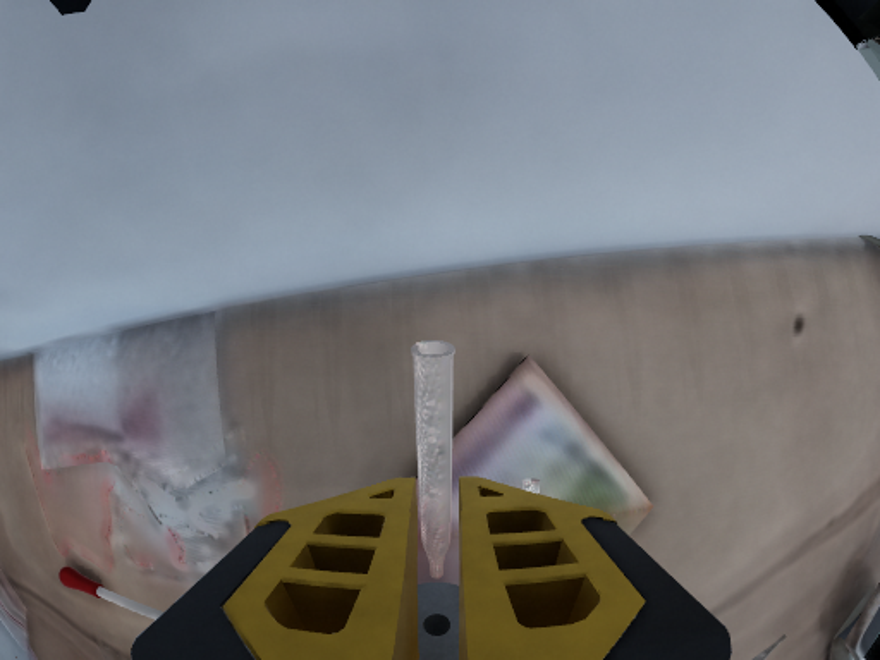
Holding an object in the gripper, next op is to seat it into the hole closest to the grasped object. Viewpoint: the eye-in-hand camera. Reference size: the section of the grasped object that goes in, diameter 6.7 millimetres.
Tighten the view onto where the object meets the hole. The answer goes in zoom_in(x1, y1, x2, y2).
zoom_in(310, 430, 540, 660)
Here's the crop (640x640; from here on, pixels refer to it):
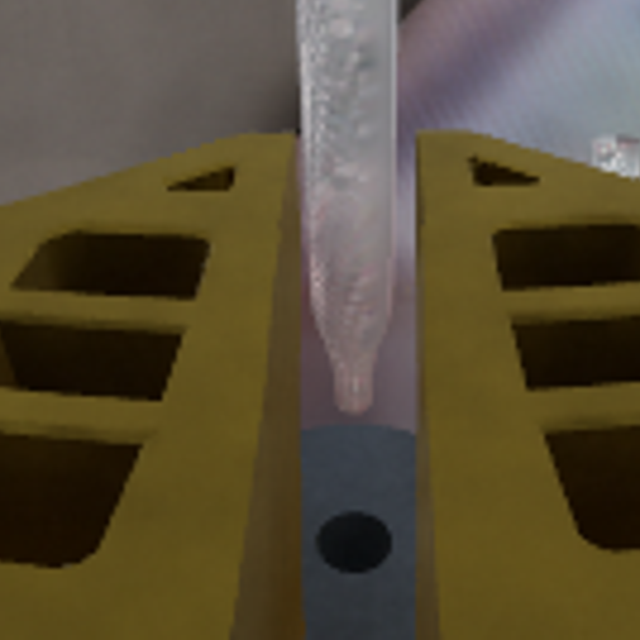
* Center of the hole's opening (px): (354, 542)
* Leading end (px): (353, 398)
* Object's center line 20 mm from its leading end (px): (351, 258)
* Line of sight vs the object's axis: 35°
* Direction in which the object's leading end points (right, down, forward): [0.00, 0.94, 0.35]
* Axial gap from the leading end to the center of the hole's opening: 34 mm
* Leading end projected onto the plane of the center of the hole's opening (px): (356, 557)
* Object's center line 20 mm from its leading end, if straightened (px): (351, 259)
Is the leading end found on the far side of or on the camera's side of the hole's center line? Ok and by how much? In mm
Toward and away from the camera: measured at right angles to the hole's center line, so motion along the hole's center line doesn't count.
2 mm to the camera's side
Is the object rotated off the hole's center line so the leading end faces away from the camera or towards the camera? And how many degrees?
0°
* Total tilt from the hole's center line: 0°
